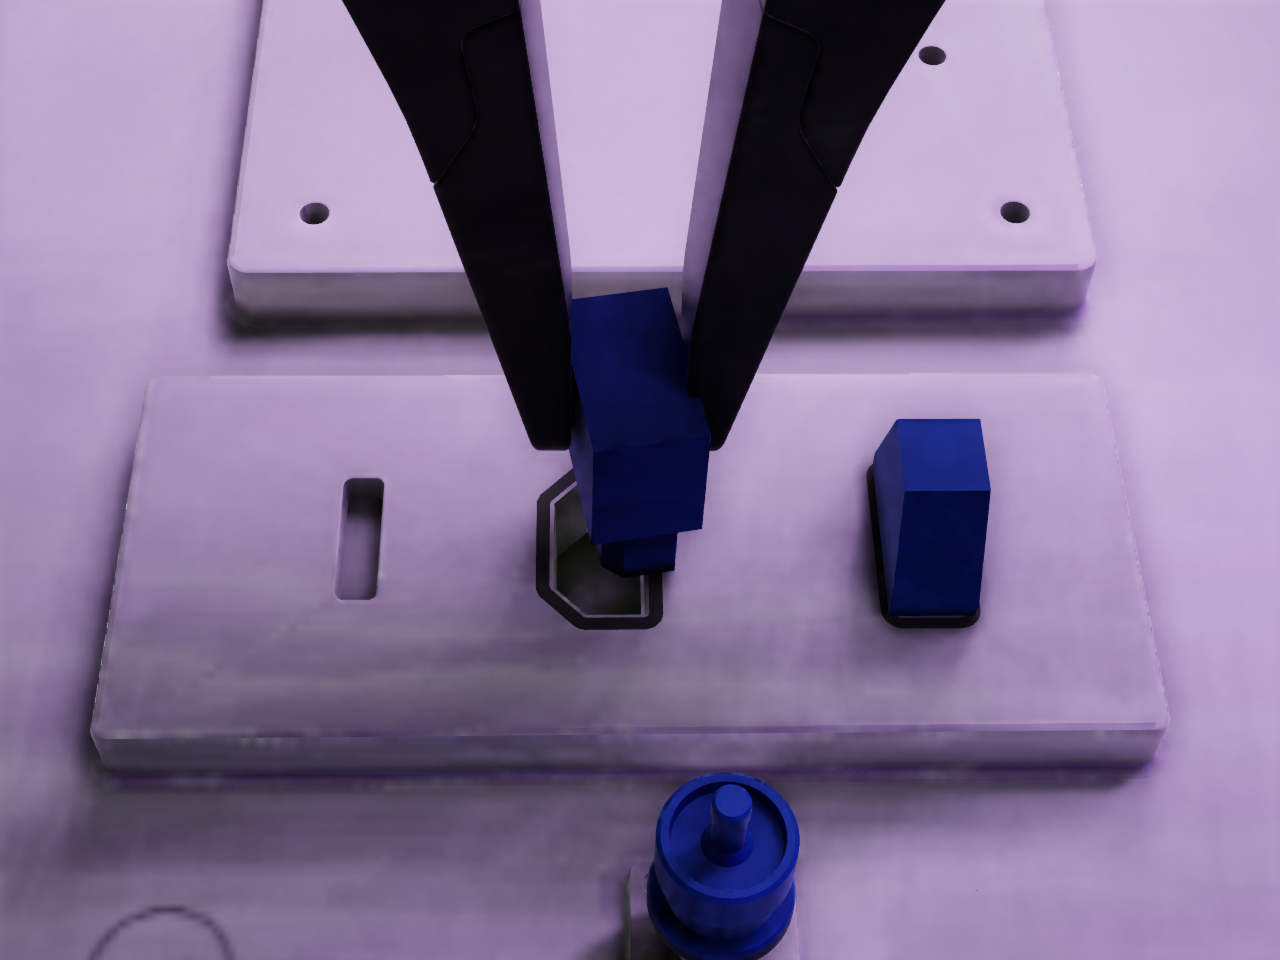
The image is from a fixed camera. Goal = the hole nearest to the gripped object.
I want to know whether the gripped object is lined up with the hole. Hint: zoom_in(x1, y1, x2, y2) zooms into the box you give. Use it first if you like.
zoom_in(480, 360, 840, 720)
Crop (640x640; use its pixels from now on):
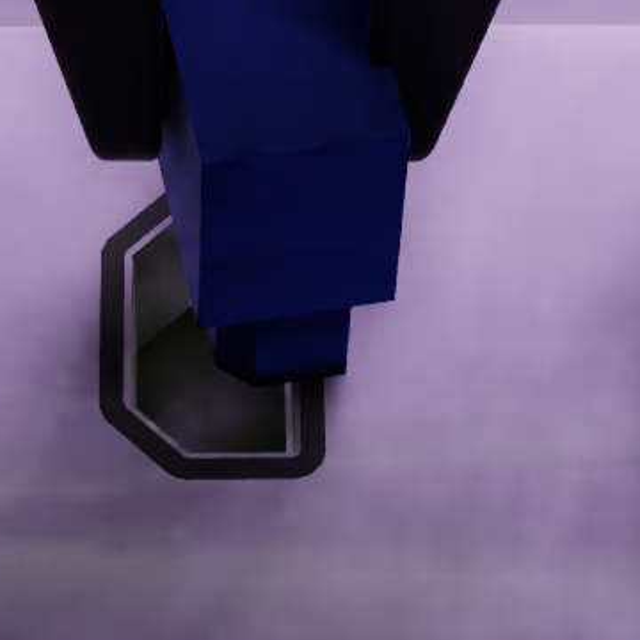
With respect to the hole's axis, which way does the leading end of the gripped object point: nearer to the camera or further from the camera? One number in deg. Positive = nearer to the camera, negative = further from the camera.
+3
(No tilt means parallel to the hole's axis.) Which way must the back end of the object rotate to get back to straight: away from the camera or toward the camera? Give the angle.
Toward the camera, 3°
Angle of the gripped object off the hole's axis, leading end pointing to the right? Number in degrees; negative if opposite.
-1
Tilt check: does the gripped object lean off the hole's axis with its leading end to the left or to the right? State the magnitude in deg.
1° left
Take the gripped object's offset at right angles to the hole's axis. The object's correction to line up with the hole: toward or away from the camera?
Toward
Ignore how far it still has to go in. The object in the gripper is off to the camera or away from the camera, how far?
Away from the camera, 3.0 mm.
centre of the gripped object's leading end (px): (257, 280)
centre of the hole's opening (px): (210, 325)
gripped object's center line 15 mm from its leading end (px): (264, 131)
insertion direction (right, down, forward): [-0.02, 0.58, 0.81]
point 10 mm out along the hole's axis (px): (210, 235)
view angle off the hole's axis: 34°
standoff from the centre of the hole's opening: 0.7 mm
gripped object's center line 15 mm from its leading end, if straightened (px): (260, 141)
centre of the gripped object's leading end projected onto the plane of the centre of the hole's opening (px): (257, 286)
